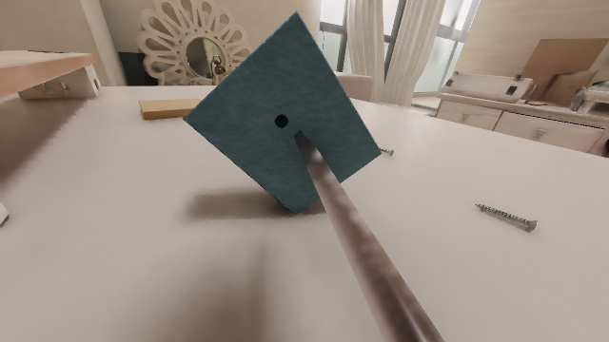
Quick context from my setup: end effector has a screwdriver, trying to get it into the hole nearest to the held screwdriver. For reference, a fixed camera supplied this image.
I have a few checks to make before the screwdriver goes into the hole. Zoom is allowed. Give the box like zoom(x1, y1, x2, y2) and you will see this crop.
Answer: zoom(230, 80, 330, 180)
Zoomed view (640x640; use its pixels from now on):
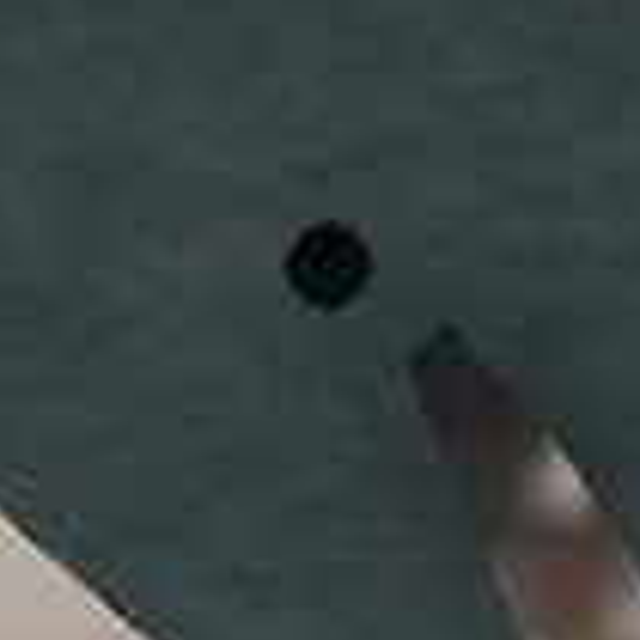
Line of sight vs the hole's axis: 16 deg
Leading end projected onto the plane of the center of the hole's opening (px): (402, 270)
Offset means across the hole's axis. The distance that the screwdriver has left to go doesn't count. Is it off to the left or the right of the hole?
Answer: right
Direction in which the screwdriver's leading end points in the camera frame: [-0.19, -0.47, 0.86]
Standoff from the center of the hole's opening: 15 mm
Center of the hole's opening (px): (329, 267)
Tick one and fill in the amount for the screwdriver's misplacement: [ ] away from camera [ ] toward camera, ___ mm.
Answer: Away from camera, 2 mm
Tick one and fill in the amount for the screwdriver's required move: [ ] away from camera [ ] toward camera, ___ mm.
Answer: Toward camera, 2 mm
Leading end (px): (435, 340)
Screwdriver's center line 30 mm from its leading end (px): (565, 576)
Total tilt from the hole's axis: 1 deg
